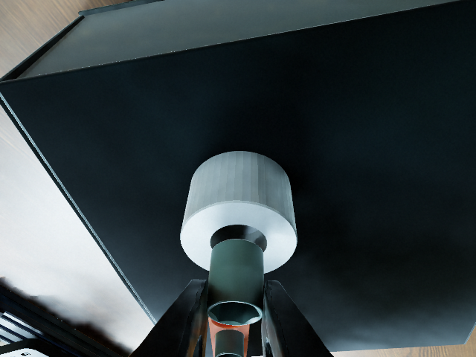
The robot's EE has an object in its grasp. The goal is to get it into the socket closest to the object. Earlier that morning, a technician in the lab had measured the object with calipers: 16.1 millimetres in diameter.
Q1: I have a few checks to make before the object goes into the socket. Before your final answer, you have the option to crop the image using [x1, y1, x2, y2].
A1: [160, 190, 300, 330]
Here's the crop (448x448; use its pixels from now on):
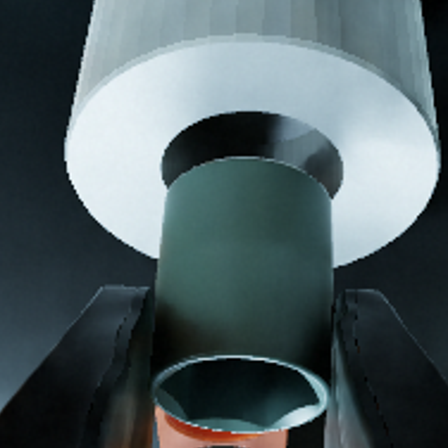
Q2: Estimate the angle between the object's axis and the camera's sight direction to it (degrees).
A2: 58 deg
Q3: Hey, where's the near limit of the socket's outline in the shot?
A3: [254, 110]
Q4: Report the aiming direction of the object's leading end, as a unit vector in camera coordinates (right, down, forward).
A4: [0.04, -0.71, 0.71]
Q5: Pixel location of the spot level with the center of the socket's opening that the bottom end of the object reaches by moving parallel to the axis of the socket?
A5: [249, 167]
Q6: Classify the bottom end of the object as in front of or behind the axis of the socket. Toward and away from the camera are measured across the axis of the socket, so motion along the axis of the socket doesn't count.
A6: in front
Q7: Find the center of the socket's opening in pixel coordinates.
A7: [251, 172]
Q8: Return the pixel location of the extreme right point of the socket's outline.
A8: [343, 176]
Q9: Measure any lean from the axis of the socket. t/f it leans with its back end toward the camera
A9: false
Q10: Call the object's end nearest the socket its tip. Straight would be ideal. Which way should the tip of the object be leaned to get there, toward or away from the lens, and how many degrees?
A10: Away from the lens, 5°
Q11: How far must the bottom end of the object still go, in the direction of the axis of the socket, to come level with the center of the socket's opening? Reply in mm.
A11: 4.2 mm
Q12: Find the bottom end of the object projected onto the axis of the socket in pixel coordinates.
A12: [250, 207]
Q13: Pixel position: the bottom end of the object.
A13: [248, 202]
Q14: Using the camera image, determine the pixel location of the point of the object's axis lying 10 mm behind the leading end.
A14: [244, 297]
